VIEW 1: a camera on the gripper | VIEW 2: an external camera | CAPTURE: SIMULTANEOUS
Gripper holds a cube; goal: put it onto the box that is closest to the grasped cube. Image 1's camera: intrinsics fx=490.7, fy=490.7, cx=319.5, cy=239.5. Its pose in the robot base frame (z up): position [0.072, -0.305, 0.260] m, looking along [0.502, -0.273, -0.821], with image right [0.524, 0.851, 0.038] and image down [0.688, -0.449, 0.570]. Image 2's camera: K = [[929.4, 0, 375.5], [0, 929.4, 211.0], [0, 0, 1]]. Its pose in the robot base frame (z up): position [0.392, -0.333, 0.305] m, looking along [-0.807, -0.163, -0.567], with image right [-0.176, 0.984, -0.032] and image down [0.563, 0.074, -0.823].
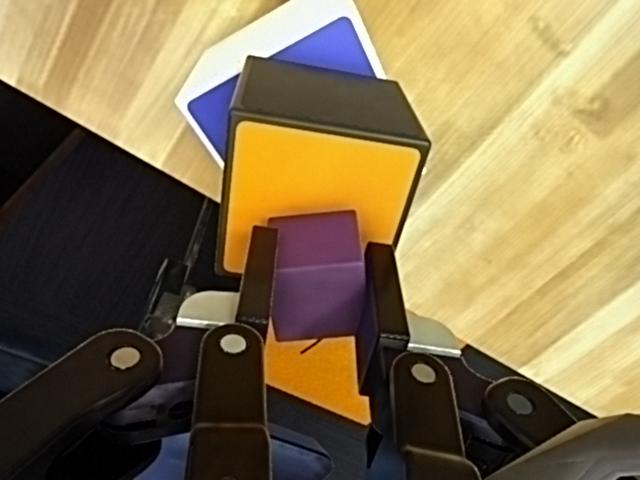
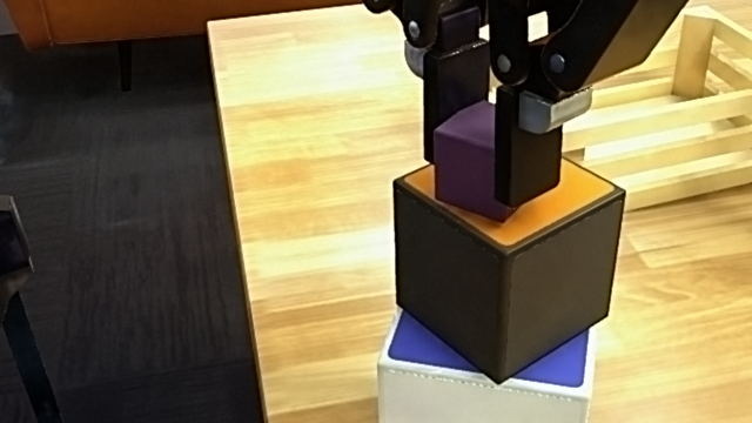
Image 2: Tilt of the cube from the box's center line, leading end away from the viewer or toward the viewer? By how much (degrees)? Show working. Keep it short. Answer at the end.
Leading end at (488, 193)
20 mm back along its center line: (490, 138)
If it were straight, that would be at (491, 138)
The difference has a component of 0.2 px away from the viewer
At about 1.66 px/mm, that's 0.2 / 1.66 = 0.1 mm
Its back end leans asin(0.1 / 20) = 0° that way
Answer: 0°

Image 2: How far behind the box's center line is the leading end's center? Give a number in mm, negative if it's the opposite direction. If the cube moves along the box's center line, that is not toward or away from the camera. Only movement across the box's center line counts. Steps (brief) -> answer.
Image 2: leading end at (488, 193), box at (507, 183)
Image 1: leading end at (316, 247), box at (315, 214)
Let g be the gap along the axis, d the offset away from image 2's camera, and s the offset to the right in image 2
s ≈ -5.9 mm
In image 2 it looks -3.6 mm out along the axis: 0.84 g + 0.54 d + 0.01 s = -3.6
In image 1 it looks 9.8 mm out along the axis: 0.53 g - 0.72 d - 0.45 s = 9.8
Solving: g = 1.5 mm, d = -8.8 mm
Answer: -8.8

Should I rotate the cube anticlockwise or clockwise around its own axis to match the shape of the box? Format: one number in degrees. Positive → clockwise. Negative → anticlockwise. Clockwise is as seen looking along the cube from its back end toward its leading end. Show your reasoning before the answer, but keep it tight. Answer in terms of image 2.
Across its leading end, its midline runs from (454, 182) to (524, 205)
Matched to the box, that would run from (461, 177) to (517, 210)
So it's rolled about 16° anticlockwise
Answer: 16

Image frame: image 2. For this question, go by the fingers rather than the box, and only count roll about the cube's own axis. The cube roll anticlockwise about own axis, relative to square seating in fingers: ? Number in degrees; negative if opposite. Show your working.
Across its leading end, its midline runs from (454, 182) to (524, 205)
Square in the fingers, that would run from (461, 178) to (517, 210)
So it's rolled about 16° anticlockwise
Answer: 16

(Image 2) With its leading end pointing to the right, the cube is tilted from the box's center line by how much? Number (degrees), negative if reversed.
1

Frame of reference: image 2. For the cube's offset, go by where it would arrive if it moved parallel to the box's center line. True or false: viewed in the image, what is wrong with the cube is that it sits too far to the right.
False

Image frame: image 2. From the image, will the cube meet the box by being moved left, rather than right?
No
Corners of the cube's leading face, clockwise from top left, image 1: (267, 215), (356, 207), (360, 277), (279, 284)
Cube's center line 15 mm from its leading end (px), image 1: (316, 280)
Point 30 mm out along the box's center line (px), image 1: (319, 281)
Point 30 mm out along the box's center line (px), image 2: (512, 100)
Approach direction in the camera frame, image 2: [0.03, 0.82, 0.57]
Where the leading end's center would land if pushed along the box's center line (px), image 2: (488, 197)
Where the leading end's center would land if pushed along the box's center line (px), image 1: (315, 245)
